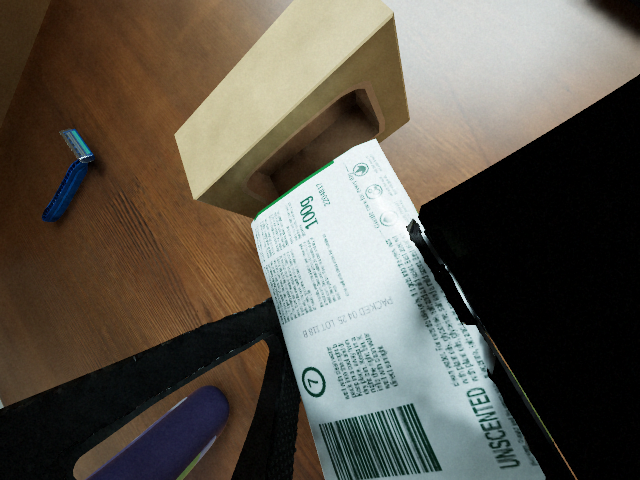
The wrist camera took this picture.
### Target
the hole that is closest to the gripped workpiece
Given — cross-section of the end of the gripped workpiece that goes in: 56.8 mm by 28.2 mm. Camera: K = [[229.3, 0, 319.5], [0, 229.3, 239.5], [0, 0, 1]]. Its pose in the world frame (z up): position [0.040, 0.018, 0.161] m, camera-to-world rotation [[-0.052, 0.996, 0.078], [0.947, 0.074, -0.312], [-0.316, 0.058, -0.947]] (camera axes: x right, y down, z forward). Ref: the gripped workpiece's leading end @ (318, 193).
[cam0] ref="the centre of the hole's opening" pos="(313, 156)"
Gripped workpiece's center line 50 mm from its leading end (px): (374, 320)
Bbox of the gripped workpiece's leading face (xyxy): [250, 137, 388, 230]
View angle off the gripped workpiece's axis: 59°
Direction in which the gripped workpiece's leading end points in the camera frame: [-0.35, -0.87, 0.35]
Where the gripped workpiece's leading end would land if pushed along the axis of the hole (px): (299, 160)

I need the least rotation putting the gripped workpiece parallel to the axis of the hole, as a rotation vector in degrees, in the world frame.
[-2, 0, 4]

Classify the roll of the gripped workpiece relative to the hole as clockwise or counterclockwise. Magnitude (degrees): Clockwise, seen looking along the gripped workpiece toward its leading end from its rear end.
Counterclockwise, 1°

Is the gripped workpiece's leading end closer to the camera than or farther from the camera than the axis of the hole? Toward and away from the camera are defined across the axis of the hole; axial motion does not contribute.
Closer

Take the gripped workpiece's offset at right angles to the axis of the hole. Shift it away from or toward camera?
Away

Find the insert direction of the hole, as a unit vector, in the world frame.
[-0.78, -0.57, -0.25]

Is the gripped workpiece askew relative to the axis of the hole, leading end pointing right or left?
Right

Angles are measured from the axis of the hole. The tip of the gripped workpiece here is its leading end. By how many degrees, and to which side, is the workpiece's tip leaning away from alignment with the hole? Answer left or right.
5 degrees, right

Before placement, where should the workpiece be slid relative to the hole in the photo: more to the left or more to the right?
It should be slid more to the right.
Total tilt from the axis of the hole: 5°
